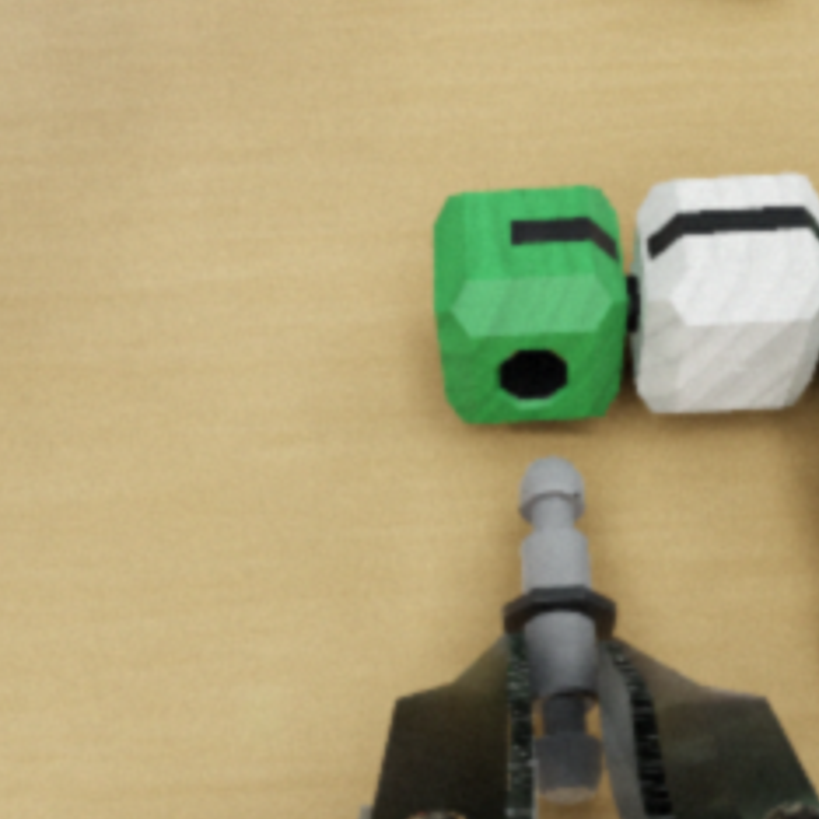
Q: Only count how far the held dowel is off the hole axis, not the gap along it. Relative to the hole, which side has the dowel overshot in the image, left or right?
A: Right

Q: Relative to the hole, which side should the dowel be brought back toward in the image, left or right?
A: Left

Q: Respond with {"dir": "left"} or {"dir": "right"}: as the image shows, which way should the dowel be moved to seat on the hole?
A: {"dir": "left"}

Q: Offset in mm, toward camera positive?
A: -2.3 mm
